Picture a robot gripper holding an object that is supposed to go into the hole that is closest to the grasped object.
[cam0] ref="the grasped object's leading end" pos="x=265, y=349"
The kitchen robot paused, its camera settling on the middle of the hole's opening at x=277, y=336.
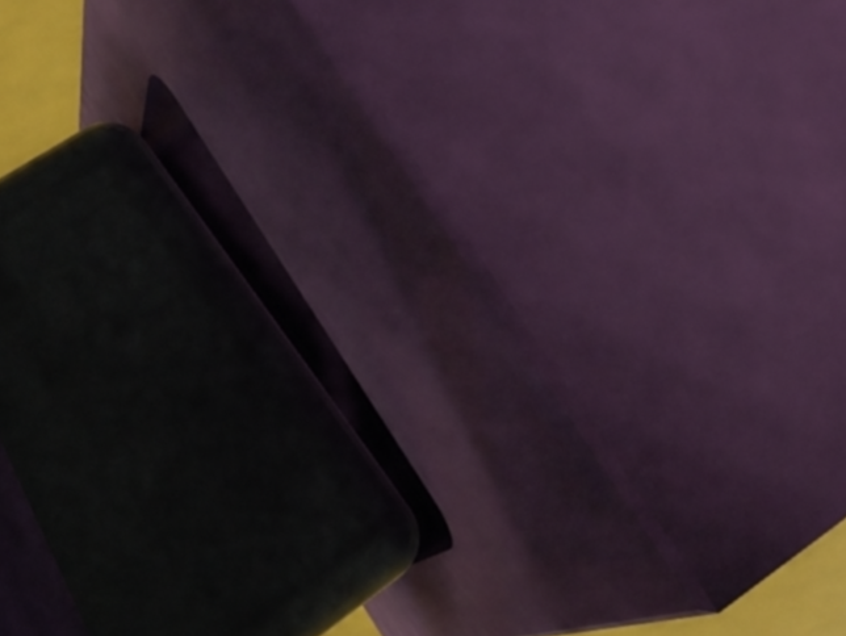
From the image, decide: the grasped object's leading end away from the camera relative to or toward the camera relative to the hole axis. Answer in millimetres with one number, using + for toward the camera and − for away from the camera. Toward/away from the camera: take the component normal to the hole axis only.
-0.2
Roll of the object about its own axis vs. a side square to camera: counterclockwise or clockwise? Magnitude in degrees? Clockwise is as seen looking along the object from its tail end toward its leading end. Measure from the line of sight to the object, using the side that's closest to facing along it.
Counterclockwise, 7°
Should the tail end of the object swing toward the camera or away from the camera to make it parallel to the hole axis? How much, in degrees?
Toward, 1°
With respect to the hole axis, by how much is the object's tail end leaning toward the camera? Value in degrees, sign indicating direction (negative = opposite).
-1
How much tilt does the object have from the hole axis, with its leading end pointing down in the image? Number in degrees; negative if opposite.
-3
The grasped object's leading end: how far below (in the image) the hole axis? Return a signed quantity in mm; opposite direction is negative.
0.4
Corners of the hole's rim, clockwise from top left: x=151, y=60, x=463, y=544, x=386, y=575, x=134, y=176
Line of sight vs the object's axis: 79°
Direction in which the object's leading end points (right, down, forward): [0.80, -0.53, 0.29]
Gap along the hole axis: 1.7 mm
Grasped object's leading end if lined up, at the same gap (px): x=263, y=345
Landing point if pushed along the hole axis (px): x=279, y=340
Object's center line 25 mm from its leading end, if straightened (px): x=41, y=484
